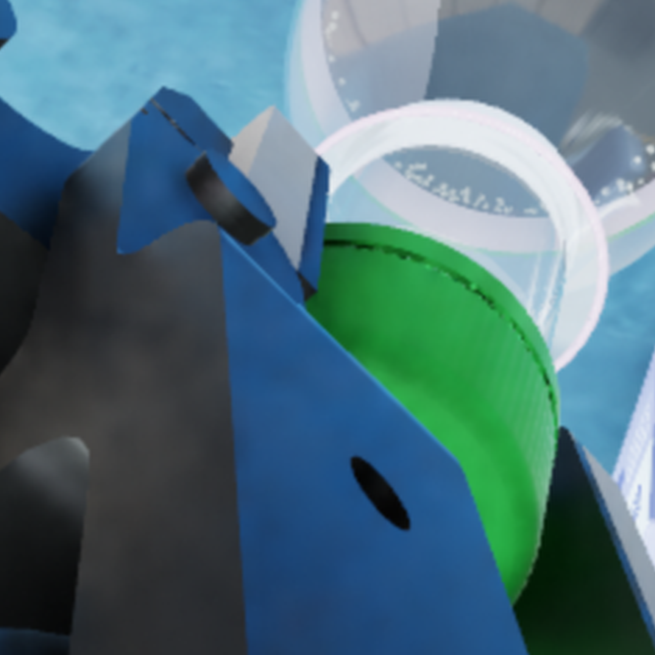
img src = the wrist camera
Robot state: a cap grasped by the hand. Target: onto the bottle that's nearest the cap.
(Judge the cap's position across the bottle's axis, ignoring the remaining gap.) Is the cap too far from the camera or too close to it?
Too close to the camera, by 2.8 mm.

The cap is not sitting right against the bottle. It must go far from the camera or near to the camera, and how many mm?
Far from the camera, by 2.8 mm.

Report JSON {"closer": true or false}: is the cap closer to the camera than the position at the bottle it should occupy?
{"closer": true}

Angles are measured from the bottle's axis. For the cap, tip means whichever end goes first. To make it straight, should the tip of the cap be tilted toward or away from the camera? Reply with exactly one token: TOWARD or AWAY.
TOWARD

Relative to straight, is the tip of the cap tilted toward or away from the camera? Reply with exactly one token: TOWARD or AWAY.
AWAY

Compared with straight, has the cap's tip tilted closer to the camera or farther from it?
Farther from the camera.

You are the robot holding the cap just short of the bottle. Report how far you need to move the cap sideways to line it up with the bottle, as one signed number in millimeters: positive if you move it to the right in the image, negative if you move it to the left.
+1.6 mm
